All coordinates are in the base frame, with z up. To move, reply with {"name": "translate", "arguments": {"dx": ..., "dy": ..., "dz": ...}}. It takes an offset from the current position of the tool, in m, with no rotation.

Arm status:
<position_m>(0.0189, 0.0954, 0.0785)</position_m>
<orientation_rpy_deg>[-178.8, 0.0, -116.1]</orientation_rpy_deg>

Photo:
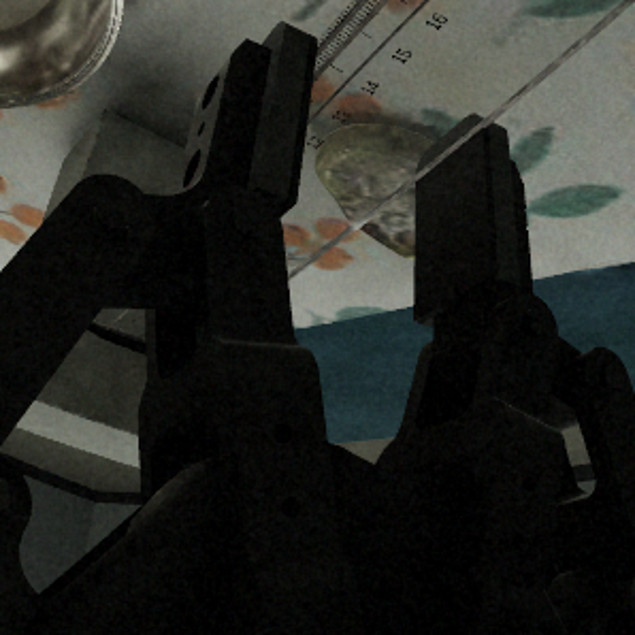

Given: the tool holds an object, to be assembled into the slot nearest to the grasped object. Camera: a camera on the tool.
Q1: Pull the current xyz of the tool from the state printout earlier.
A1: (0.0189, 0.0954, 0.0785)

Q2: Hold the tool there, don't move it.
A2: {"name": "translate", "arguments": {"dx": 0.0000, "dy": 0.0000, "dz": 0.0000}}
